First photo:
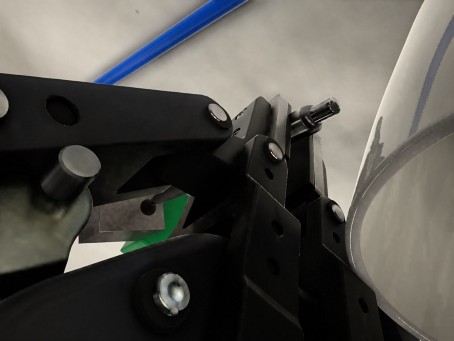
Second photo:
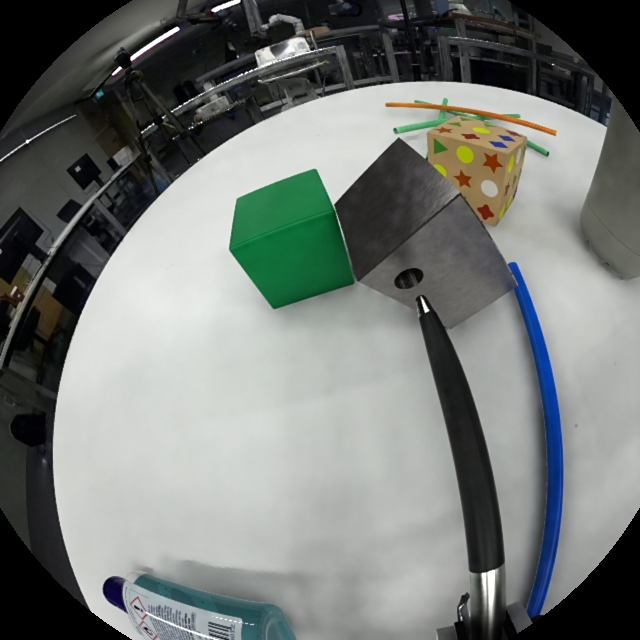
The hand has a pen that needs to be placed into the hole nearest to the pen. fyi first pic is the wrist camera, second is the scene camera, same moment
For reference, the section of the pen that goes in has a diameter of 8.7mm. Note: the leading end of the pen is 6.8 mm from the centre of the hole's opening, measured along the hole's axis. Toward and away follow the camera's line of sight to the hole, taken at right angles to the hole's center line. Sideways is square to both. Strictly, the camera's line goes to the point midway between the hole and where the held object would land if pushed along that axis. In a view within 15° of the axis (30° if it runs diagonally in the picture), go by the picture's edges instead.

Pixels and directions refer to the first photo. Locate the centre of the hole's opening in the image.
[148, 207]

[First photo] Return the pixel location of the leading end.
[152, 201]

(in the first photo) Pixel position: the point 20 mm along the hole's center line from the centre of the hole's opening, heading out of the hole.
[162, 199]

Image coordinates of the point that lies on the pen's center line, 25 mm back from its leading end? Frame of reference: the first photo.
[171, 191]

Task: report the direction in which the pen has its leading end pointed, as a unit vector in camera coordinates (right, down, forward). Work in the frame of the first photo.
[-0.56, 0.28, 0.78]

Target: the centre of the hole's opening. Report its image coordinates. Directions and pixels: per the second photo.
[409, 279]

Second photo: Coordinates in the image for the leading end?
[420, 297]

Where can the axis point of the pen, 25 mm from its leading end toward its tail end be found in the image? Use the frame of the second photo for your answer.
[448, 373]

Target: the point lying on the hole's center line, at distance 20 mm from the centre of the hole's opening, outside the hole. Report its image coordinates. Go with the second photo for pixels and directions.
[431, 334]

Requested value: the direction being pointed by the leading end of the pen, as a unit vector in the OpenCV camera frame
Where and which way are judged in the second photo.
[-0.11, -0.82, 0.56]

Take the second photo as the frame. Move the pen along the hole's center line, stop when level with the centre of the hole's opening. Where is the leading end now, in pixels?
[412, 280]

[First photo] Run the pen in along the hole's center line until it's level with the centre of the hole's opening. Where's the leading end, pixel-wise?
[147, 204]

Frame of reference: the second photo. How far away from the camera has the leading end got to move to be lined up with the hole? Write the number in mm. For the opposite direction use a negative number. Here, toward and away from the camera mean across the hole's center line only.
-1.6
